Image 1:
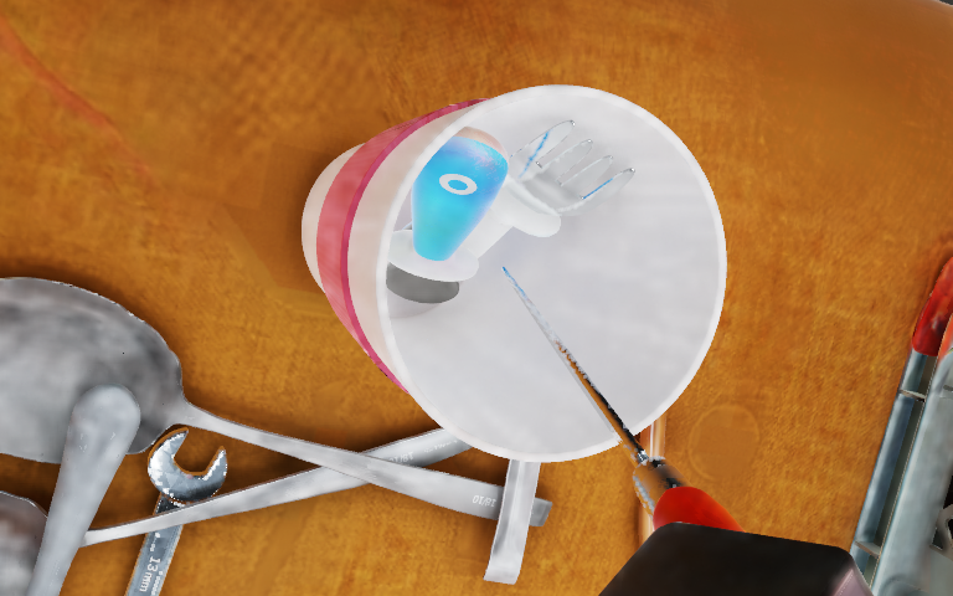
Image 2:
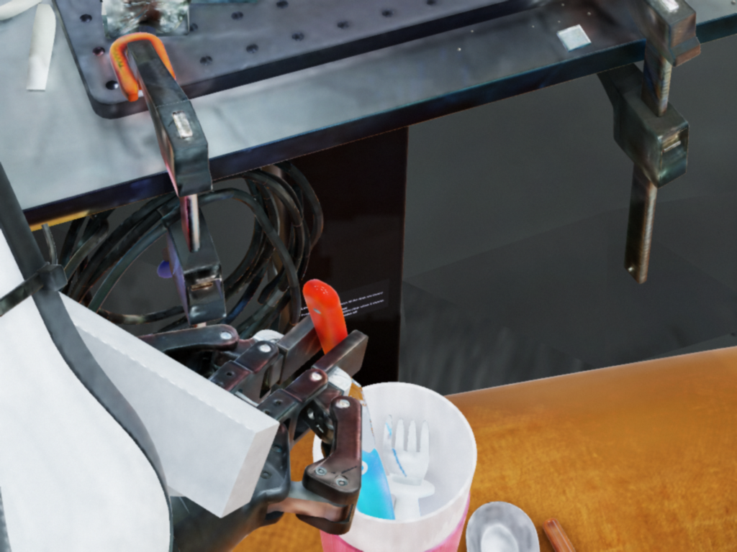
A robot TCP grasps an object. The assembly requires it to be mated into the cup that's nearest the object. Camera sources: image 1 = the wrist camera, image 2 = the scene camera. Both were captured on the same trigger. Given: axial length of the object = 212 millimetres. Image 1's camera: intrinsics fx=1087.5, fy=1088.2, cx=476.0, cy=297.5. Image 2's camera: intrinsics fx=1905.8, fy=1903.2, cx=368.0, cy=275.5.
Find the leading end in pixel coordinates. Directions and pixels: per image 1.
[507, 274]
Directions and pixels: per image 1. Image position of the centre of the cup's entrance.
[561, 277]
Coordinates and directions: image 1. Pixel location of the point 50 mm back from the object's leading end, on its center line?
[553, 338]
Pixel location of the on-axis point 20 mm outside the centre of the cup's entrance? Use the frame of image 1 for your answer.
[596, 286]
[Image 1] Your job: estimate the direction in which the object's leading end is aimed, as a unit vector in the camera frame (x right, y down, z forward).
[-0.14, -0.25, 0.96]
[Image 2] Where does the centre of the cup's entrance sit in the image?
[394, 451]
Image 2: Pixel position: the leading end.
[366, 451]
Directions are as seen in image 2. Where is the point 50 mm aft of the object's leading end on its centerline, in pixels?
[356, 418]
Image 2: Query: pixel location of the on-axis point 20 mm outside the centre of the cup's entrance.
[395, 431]
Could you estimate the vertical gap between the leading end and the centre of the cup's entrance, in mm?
7.7 mm
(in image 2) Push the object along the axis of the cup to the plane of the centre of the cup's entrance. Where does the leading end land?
[366, 458]
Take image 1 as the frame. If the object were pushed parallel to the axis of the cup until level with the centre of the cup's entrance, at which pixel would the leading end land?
[495, 271]
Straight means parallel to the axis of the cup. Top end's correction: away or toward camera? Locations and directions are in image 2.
away
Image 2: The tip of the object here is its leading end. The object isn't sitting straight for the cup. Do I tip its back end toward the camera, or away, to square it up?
Away
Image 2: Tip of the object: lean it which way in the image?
Left
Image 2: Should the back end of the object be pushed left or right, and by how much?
Right, 6°
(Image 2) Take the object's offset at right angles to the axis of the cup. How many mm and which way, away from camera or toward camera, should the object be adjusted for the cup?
5.1 mm away from the camera.
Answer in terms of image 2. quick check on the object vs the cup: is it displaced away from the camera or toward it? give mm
toward the camera, 5.1 mm
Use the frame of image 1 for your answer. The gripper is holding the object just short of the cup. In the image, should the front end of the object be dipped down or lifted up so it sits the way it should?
down
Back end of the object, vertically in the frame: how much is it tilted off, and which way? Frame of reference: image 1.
10°, down
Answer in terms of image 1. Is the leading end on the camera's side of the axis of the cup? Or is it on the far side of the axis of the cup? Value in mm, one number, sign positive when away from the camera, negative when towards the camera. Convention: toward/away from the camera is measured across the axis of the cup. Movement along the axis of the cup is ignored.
-16.2
